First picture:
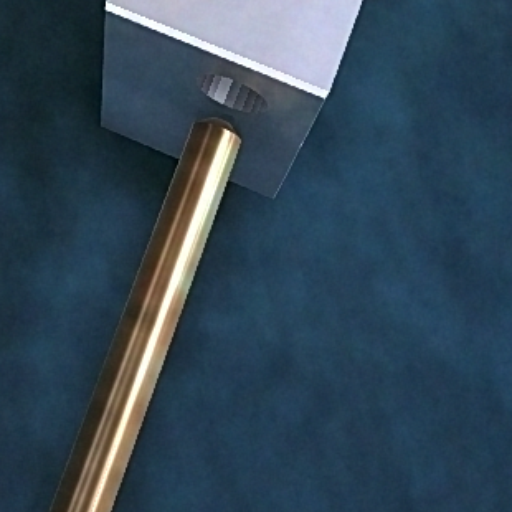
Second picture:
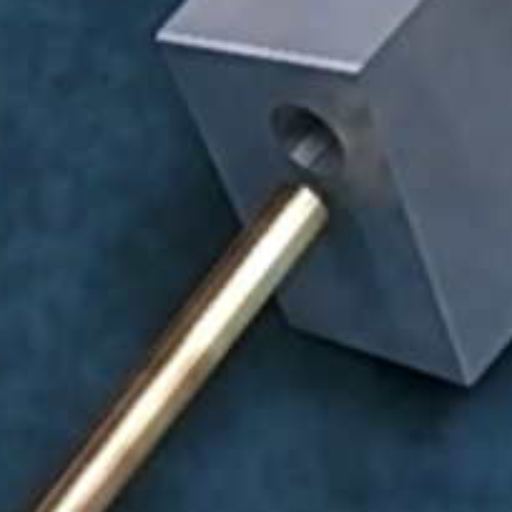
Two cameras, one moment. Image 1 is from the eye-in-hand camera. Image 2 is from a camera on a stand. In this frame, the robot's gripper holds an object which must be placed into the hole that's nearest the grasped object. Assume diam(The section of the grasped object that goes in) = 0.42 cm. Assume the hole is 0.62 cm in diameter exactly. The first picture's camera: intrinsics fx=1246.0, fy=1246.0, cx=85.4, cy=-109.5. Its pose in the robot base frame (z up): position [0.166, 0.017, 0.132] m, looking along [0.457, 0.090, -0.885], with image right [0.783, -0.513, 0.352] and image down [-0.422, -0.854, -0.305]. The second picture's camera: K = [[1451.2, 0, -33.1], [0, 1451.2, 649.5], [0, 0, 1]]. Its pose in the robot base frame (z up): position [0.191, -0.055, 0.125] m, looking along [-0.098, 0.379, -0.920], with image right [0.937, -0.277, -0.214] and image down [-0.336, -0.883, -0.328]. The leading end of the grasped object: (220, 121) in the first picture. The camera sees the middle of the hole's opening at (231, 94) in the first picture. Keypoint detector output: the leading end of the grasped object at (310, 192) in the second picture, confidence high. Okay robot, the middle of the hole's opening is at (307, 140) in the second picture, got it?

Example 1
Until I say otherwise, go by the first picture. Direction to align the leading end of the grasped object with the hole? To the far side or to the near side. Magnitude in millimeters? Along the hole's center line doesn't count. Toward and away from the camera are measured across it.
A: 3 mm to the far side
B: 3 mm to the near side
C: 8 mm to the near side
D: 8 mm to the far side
B
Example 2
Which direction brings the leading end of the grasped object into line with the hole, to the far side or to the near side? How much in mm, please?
3 mm to the near side
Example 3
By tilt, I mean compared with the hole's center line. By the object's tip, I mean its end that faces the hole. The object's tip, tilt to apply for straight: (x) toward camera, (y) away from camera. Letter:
y
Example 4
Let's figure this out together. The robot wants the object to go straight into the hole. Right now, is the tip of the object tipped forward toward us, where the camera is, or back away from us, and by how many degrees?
Forward toward us, 4 degrees.
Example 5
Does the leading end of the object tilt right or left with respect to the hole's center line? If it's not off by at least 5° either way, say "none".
none
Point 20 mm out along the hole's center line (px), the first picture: (137, 329)
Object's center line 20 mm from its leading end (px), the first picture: (135, 358)
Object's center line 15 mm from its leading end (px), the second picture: (182, 359)
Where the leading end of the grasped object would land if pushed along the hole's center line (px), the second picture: (322, 179)
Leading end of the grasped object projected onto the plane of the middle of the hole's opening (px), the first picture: (226, 107)
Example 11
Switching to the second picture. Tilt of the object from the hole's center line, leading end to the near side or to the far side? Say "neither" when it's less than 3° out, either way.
neither
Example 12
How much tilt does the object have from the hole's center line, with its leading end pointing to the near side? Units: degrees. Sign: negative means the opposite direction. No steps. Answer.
1
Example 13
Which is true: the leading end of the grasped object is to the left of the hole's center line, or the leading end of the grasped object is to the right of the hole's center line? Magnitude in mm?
3 mm right
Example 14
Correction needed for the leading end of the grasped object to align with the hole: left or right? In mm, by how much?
3 mm left
